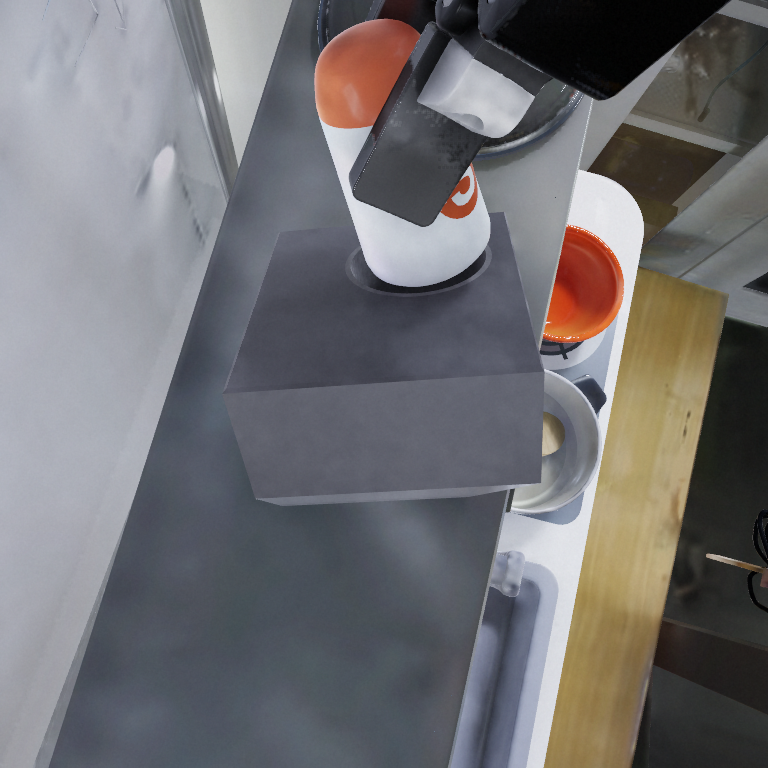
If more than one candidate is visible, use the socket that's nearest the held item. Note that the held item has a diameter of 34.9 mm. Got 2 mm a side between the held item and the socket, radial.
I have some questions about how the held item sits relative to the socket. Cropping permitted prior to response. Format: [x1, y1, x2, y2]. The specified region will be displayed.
[200, 0, 650, 450]
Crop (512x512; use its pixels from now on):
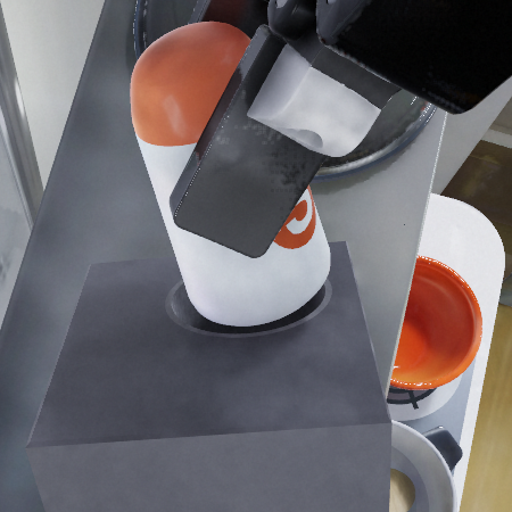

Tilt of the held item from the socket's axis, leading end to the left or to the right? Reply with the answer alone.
Right

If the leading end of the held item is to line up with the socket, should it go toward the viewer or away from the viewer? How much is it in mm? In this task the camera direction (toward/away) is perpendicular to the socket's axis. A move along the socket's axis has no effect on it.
Away, 8 mm

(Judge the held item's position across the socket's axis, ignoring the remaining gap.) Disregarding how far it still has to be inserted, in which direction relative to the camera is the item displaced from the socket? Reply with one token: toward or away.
toward

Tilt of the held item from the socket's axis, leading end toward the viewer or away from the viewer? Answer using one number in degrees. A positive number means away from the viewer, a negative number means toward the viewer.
11.6

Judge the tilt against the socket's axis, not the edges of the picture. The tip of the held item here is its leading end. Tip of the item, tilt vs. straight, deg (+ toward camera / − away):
-11.6°
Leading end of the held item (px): (261, 282)
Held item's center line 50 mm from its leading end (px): (197, 86)
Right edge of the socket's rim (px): (325, 286)
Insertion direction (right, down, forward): [0.11, 0.79, 0.60]
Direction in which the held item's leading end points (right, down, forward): [0.29, 0.63, 0.72]
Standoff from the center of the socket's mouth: 7 mm
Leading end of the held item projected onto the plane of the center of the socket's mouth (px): (263, 307)
